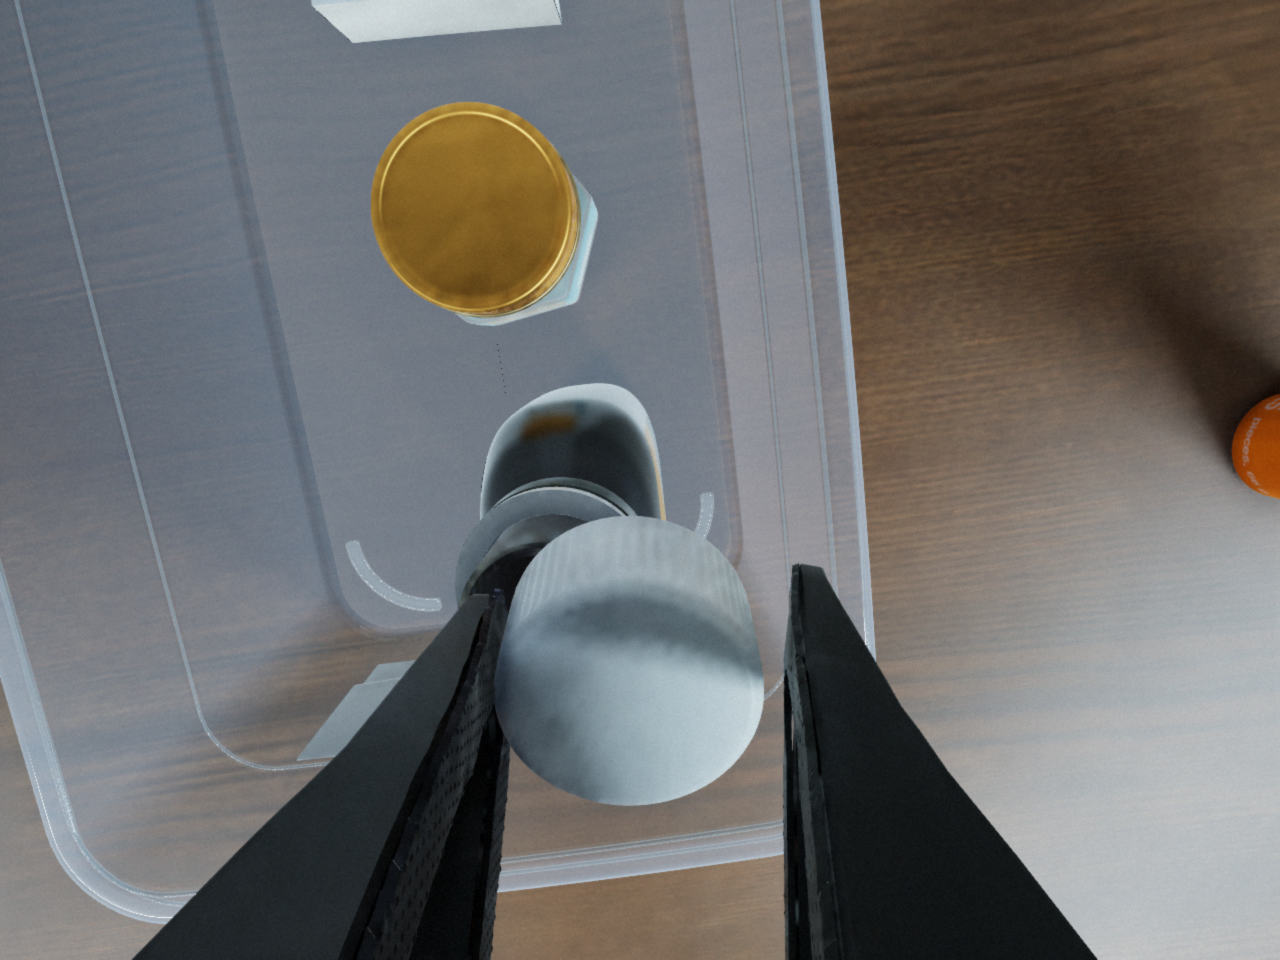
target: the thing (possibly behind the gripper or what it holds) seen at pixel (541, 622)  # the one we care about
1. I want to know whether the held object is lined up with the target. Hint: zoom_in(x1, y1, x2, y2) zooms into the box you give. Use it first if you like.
zoom_in(370, 370, 890, 890)
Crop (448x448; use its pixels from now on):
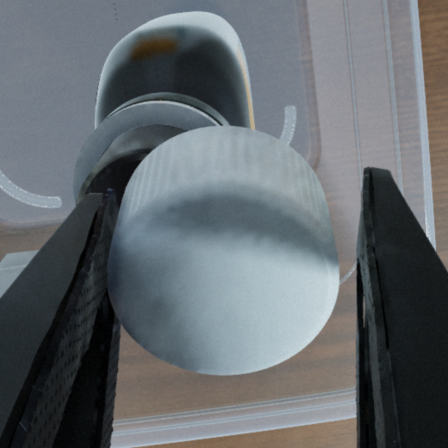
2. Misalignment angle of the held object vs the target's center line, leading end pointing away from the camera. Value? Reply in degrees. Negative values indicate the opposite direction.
-12
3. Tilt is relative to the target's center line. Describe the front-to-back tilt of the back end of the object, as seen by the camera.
Leaning away from the camera
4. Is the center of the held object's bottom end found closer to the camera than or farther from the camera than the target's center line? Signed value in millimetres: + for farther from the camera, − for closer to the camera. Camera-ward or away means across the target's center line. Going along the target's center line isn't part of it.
-4.1
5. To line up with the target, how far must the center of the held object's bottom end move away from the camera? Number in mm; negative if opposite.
4.1
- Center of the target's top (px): x=147, y=217
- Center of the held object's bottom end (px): x=224, y=218
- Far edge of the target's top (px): x=131, y=284
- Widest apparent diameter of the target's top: 146 px
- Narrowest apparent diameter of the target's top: 137 px
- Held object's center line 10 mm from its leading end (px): x=223, y=258
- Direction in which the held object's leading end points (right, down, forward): [0.00, -0.38, 0.93]
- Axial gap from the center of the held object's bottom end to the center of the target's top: 4.0 mm
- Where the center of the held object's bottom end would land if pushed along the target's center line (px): x=225, y=209
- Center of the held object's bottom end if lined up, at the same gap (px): x=143, y=226
